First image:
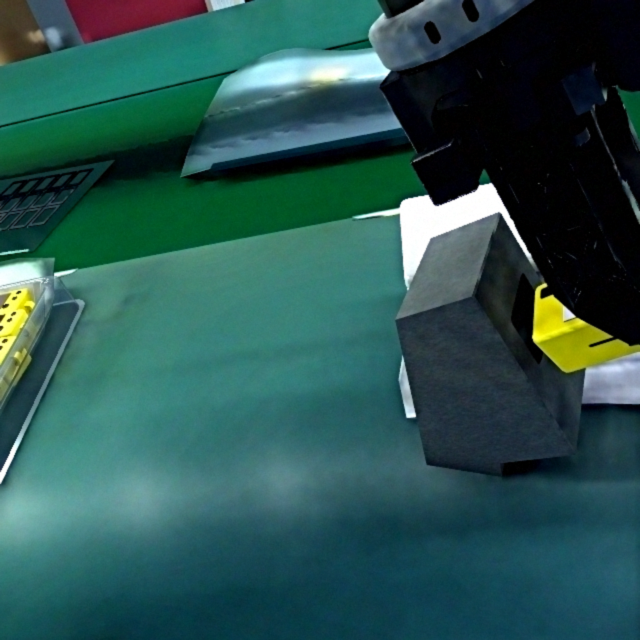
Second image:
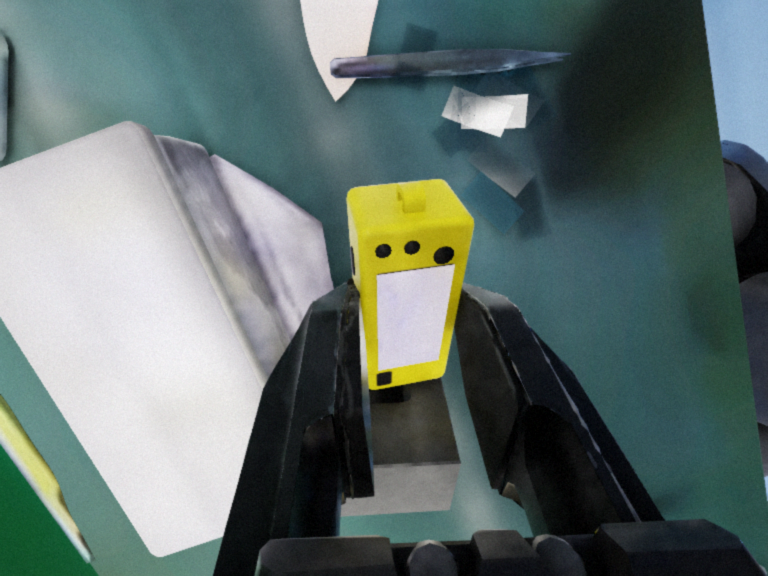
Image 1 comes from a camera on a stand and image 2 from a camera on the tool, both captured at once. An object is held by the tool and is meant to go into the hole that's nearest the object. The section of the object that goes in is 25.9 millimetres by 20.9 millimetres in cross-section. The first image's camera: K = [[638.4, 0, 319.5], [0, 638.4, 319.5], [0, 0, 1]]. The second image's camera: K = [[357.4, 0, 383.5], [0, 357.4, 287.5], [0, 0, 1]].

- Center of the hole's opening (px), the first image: (531, 318)
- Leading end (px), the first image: (548, 330)
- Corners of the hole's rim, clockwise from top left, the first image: (522, 270), (549, 316), (540, 367), (509, 320)
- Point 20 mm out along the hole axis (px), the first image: (585, 303)
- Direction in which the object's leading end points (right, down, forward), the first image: [-0.67, 0.33, 0.67]
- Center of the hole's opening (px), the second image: (368, 375)
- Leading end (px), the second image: (399, 360)
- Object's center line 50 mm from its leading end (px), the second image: (405, 239)
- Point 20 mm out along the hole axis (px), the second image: (366, 334)
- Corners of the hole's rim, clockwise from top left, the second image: (330, 353), (404, 350), (411, 402), (325, 406)
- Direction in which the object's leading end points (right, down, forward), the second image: [0.00, 0.73, 0.68]
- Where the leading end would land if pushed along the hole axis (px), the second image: (398, 376)
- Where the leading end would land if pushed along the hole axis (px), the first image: (525, 336)
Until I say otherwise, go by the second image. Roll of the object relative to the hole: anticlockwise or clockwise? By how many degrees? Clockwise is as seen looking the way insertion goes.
Anticlockwise, 9°
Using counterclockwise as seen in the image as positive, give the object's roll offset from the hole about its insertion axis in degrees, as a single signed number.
9
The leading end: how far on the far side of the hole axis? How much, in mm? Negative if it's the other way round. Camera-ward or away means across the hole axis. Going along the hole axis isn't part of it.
-0.4
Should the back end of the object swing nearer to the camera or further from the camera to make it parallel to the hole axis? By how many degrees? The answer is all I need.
Further, 7°
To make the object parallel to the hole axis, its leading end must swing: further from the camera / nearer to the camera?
Nearer
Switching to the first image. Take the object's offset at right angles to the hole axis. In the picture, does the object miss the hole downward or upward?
It misses downward in the picture.
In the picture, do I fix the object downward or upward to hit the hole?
Fix it upward in the picture.
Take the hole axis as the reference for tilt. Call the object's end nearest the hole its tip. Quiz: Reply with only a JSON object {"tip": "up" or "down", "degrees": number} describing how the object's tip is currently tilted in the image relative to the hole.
{"tip": "down", "degrees": 5}
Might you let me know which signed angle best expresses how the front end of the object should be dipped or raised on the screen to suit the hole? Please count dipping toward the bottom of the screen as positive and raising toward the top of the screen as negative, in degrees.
-5°
